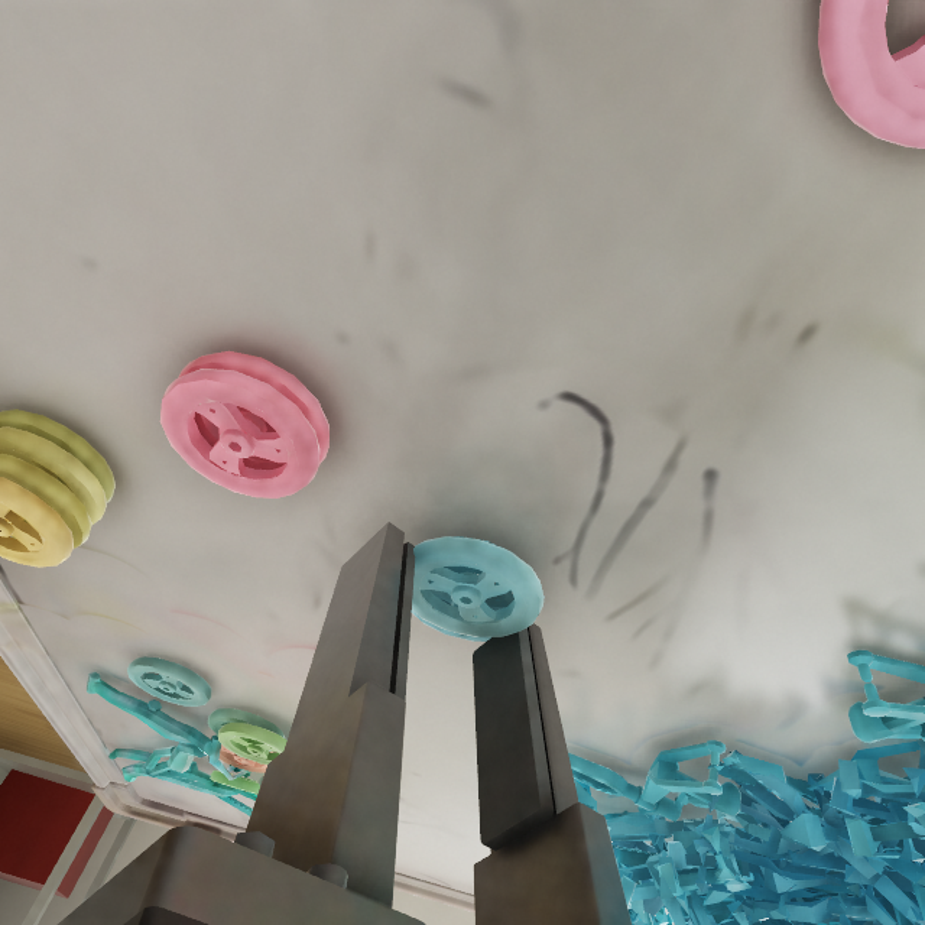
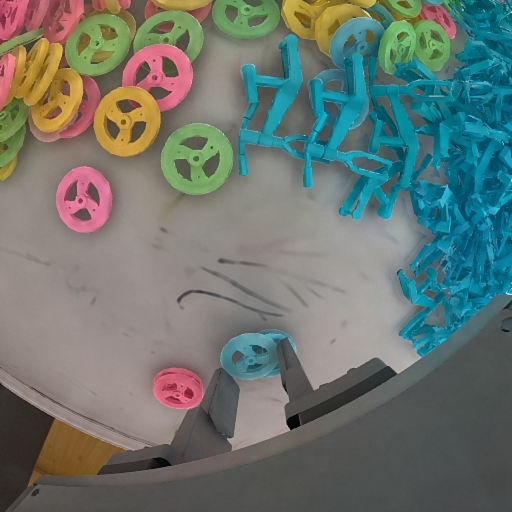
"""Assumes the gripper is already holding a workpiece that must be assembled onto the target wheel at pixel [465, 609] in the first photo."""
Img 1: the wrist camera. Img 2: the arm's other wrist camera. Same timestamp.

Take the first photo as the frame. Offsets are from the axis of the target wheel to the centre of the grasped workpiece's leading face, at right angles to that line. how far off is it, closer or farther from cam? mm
closer, 12.4 mm
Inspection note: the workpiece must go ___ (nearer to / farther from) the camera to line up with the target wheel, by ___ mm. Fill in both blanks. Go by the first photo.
Farther from, 12.4 mm
